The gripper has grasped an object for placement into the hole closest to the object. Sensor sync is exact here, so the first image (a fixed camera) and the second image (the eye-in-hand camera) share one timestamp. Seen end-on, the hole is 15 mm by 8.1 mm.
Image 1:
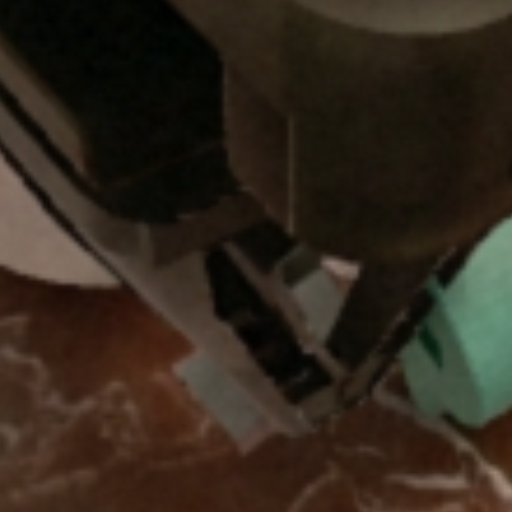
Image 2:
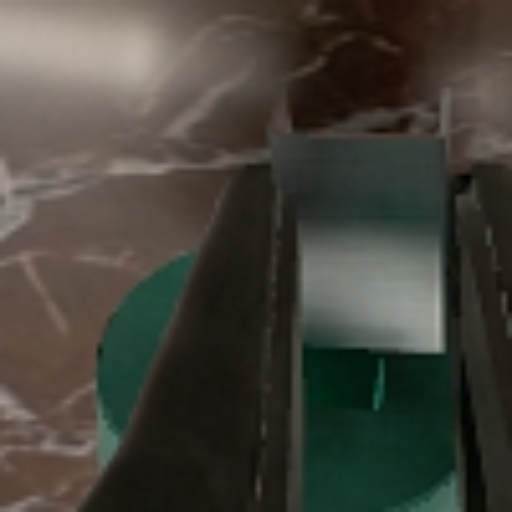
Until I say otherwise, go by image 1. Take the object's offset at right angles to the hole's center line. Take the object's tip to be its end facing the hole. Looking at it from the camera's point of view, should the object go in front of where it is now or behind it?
front
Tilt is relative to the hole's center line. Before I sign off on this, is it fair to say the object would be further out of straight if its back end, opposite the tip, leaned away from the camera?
No
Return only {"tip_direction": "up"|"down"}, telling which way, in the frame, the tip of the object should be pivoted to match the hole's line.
{"tip_direction": "down"}
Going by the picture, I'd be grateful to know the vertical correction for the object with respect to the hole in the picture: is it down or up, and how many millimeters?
Down, 5 mm
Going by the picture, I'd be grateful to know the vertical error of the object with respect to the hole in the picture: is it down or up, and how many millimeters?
Up, 5 mm
